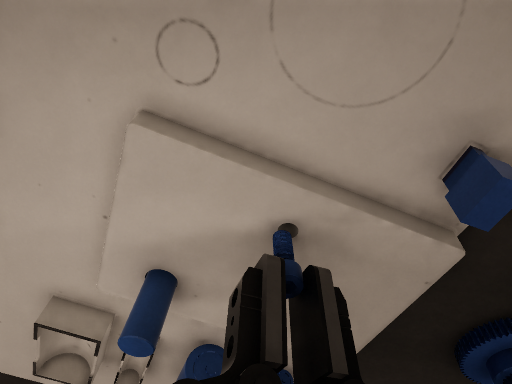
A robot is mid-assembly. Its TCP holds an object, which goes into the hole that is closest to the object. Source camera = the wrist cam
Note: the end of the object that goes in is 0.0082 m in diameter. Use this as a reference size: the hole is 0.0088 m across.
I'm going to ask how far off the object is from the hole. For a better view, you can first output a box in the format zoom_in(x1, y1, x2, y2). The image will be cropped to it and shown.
zoom_in(230, 200, 330, 300)
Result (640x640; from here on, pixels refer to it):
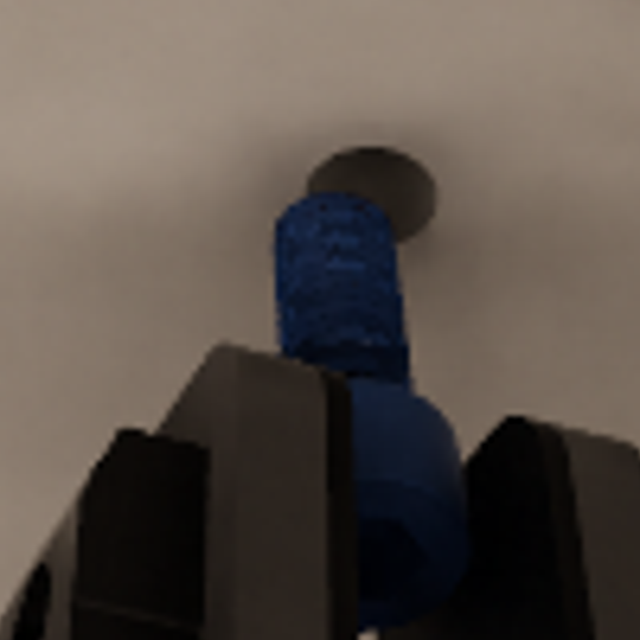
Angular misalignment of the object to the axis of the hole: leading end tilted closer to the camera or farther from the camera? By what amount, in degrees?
Farther, 3°
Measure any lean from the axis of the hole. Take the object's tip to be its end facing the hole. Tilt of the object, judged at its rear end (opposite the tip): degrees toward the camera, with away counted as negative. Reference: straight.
3°
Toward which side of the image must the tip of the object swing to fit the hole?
Right
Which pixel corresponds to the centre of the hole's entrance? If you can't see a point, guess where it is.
(371, 199)
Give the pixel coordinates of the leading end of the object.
(332, 232)
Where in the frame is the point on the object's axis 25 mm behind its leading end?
(359, 509)
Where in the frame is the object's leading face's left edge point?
(270, 234)
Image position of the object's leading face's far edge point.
(331, 280)
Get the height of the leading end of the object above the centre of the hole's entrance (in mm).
3.1 mm
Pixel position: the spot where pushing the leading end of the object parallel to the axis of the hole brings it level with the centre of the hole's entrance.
(333, 202)
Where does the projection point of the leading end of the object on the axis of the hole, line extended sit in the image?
(370, 229)
